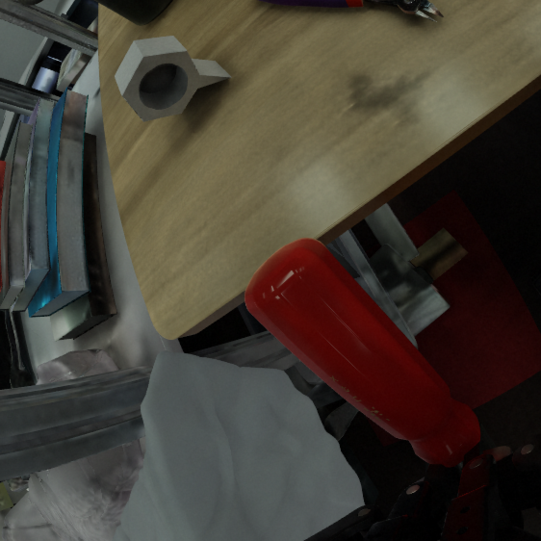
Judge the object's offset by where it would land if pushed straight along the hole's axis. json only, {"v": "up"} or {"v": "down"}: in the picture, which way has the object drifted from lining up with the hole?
{"v": "up"}
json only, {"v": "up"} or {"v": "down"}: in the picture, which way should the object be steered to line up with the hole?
{"v": "down"}
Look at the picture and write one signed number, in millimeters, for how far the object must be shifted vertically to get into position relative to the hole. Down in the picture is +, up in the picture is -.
+17.3 mm
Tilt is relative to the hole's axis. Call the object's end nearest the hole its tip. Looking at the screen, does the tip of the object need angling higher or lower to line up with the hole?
Lower
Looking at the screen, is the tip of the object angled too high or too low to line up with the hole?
Too high
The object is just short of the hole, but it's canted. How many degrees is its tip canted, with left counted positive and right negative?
+11°
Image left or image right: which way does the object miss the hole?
Image left
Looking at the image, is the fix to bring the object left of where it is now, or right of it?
The fix is to bring it right.
